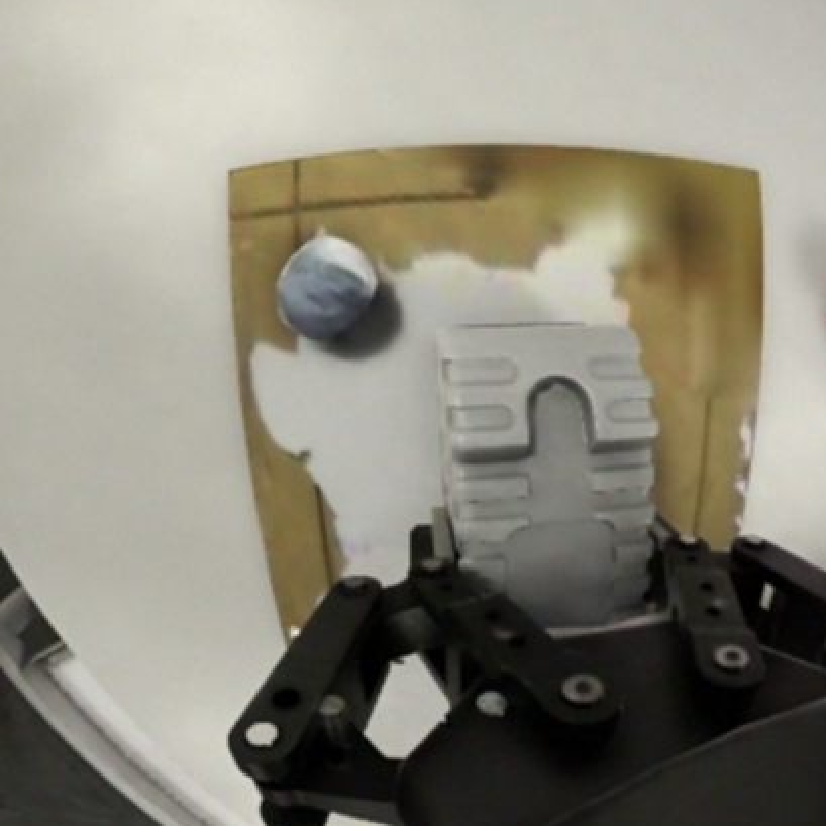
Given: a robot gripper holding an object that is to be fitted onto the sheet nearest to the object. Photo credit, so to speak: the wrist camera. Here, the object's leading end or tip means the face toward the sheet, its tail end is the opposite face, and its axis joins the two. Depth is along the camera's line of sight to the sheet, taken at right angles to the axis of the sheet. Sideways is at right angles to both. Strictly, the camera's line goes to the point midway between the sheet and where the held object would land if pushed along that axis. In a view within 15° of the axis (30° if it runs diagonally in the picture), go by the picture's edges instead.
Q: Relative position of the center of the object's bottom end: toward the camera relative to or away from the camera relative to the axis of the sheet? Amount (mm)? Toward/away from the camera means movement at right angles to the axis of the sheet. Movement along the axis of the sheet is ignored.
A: toward, 10.5 mm
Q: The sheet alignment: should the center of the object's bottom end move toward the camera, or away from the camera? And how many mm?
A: away, 10.5 mm
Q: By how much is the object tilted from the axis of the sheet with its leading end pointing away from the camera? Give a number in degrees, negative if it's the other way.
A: 0
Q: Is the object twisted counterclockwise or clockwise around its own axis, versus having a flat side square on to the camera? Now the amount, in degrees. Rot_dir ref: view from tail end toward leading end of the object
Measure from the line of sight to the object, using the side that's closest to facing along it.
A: clockwise, 23°
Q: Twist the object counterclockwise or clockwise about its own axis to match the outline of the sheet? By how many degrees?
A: clockwise, 1°
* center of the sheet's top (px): (524, 529)
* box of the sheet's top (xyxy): [225, 160, 760, 772]
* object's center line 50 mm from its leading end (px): (553, 588)
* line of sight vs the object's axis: 26°
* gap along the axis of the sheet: 10.0 mm
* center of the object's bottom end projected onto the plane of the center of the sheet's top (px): (516, 507)
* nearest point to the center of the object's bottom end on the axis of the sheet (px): (529, 541)
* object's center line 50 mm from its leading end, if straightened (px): (553, 589)
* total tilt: 0°
